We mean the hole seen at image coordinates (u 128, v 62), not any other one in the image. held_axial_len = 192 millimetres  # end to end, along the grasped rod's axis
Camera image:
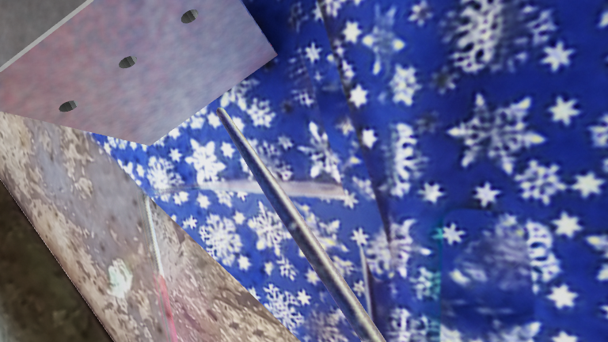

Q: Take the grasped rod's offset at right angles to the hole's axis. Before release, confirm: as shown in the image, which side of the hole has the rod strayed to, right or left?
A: Right

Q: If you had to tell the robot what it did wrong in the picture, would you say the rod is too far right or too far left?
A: I'd say it's too far right.

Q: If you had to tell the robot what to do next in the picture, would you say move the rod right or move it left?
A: I'd say move it left.

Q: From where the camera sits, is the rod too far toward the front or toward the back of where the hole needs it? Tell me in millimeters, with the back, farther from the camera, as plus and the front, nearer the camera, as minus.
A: +1 mm

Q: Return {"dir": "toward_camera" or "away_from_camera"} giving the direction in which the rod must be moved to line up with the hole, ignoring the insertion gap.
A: {"dir": "toward_camera"}

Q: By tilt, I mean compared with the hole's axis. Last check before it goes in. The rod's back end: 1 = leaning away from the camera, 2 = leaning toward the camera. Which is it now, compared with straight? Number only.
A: 2

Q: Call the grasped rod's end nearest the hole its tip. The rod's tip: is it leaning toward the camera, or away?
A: away

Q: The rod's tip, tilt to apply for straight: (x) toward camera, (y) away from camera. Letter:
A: x
